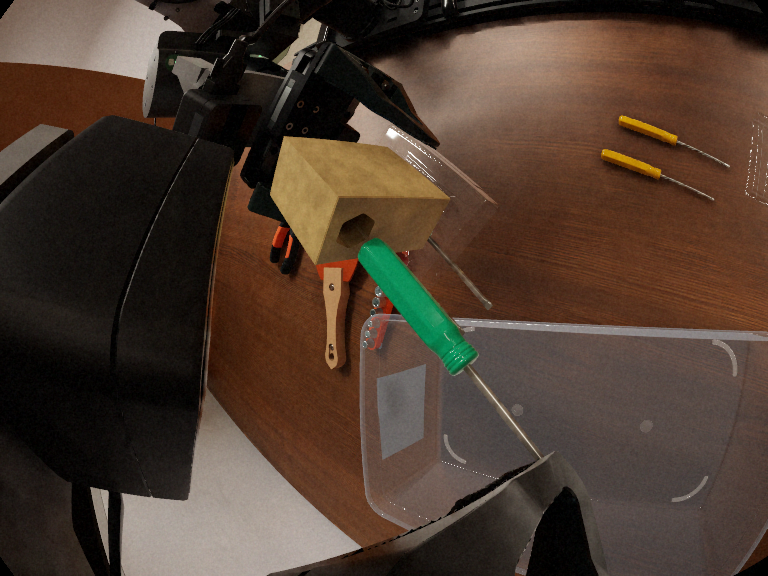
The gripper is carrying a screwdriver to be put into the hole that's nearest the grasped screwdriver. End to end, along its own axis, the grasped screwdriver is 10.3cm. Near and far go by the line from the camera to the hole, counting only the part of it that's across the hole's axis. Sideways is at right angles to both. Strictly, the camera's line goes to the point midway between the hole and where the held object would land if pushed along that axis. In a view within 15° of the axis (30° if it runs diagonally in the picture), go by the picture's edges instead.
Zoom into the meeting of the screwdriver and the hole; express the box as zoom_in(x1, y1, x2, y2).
zoom_in(280, 150, 470, 340)
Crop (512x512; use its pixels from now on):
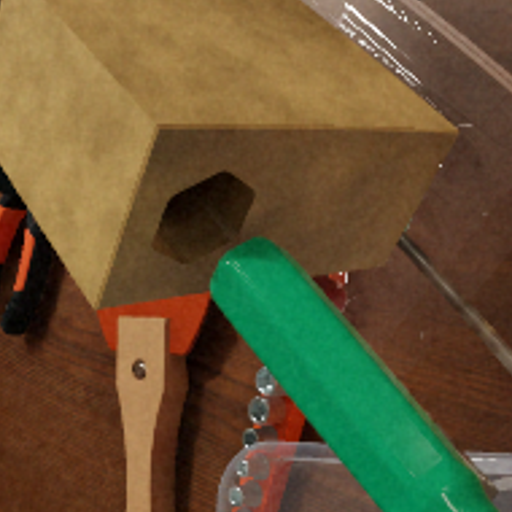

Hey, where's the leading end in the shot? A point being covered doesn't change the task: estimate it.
x=239, y=261

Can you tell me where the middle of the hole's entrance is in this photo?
x=204, y=219

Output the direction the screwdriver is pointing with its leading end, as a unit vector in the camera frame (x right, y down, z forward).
[-0.56, -0.71, 0.44]

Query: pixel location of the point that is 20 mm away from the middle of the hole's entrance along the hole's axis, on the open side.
x=288, y=320

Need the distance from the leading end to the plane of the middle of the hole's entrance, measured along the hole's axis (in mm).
7.6

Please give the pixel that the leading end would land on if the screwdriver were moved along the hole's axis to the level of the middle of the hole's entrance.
x=209, y=225

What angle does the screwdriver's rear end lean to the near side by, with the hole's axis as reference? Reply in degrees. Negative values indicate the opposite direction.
-1

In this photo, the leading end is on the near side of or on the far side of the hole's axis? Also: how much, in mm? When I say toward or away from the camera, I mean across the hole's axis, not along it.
1.8 mm to the far side

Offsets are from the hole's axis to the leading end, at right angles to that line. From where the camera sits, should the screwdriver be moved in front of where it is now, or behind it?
in front

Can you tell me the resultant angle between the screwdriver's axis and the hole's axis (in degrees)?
1
